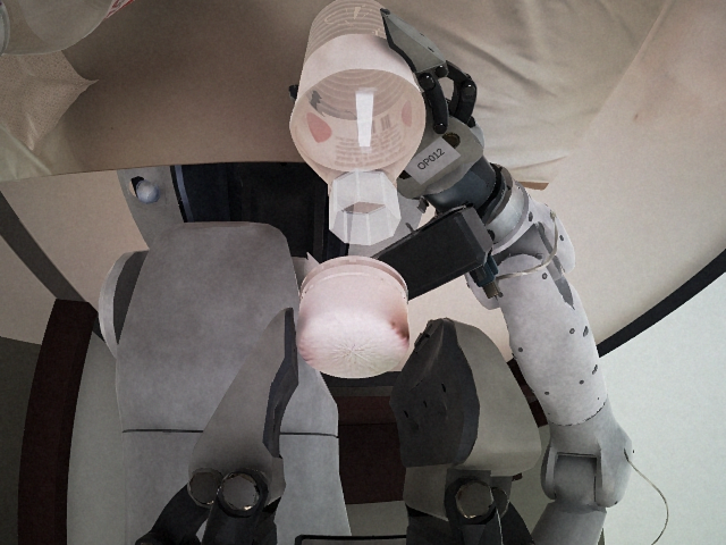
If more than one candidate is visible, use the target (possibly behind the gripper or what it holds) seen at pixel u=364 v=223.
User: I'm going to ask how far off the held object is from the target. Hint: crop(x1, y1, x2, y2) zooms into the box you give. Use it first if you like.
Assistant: crop(160, 100, 470, 410)
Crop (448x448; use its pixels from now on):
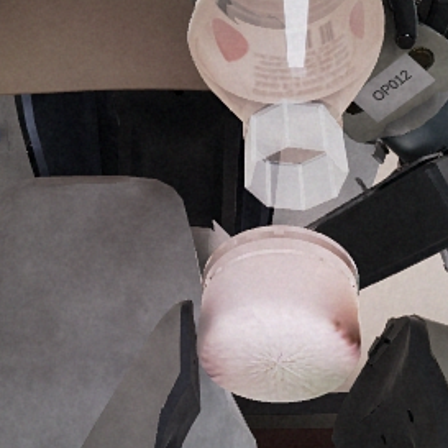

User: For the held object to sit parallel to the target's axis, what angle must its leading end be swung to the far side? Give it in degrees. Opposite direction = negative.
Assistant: -17

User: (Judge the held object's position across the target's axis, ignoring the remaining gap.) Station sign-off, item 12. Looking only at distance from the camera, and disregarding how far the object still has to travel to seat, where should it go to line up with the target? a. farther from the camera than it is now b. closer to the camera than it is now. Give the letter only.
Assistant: a

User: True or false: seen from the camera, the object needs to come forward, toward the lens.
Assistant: False

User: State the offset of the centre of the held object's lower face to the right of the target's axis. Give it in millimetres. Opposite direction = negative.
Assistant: -5.2

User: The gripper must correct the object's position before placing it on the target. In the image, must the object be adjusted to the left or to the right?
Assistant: To the right
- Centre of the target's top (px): [296, 179]
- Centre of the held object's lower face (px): [280, 286]
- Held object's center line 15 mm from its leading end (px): [279, 341]
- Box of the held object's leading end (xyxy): [203, 225, 358, 336]

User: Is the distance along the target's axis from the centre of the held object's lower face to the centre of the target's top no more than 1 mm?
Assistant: No
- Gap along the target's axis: 33.9 mm
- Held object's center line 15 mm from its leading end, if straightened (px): [283, 352]
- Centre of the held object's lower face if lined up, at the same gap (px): [305, 295]
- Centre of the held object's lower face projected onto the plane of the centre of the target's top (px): [275, 167]
